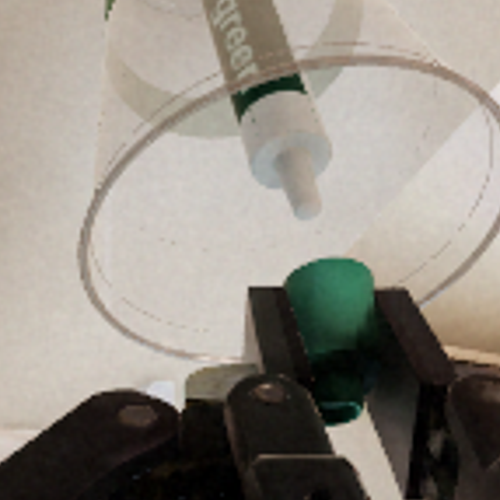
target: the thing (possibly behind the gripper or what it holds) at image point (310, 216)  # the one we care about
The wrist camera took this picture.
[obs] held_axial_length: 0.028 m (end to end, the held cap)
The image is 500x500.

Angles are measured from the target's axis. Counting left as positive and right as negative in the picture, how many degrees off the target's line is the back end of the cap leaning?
13°

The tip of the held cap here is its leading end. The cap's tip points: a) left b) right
b

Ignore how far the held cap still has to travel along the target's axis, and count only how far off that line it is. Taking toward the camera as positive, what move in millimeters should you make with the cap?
-4 mm

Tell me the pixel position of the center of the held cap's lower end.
(326, 282)

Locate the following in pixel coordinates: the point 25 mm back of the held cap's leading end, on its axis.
(333, 400)

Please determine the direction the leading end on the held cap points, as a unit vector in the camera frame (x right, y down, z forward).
[0.02, -0.85, 0.53]

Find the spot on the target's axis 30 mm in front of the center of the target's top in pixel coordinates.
(352, 336)

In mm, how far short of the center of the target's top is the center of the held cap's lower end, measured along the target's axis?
19 mm

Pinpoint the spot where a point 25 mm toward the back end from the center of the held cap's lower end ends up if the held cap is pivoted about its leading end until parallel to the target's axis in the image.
(365, 395)

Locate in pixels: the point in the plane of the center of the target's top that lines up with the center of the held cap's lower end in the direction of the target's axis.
(301, 207)

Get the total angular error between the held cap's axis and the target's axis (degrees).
13°
